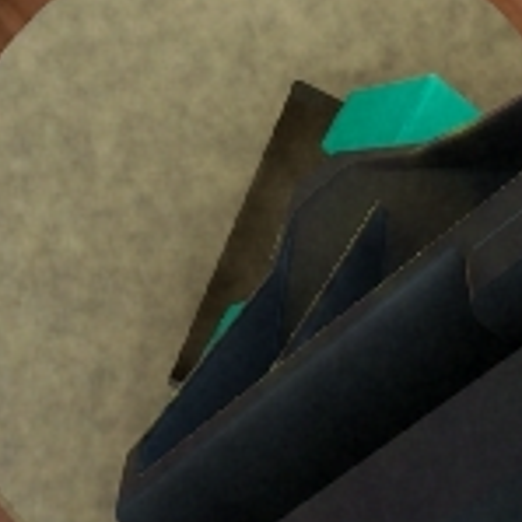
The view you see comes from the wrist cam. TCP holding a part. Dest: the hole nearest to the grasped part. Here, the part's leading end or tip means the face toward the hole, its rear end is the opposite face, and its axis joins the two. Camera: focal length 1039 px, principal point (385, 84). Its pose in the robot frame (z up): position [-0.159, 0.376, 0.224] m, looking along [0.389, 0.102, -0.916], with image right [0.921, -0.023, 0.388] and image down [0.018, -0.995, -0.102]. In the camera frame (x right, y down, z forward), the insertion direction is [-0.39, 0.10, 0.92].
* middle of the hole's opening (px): (305, 256)

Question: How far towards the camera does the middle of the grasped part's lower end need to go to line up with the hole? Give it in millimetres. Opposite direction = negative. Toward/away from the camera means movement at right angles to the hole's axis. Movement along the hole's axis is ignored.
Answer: 3

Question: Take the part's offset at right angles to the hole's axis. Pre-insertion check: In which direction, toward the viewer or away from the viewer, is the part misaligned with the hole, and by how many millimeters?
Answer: Away from the viewer, 3 mm
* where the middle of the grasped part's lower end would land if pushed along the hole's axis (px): (321, 260)

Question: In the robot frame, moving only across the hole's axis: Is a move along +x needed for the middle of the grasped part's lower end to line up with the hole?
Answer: no

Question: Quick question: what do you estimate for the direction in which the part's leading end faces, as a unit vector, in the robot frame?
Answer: [-0.15, 0.00, -0.99]

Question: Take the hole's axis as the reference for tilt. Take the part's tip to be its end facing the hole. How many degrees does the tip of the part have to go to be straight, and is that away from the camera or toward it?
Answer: 8°, away from the camera
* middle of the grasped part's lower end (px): (334, 262)

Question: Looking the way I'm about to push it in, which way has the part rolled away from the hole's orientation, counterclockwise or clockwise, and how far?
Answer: Clockwise, 9°.

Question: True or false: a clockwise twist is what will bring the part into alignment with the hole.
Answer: False
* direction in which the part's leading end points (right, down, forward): [-0.52, 0.10, 0.85]
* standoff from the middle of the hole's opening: 7 mm

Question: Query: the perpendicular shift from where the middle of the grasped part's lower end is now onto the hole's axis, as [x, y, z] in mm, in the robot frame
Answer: [-3.2, 0.9, 0.0]
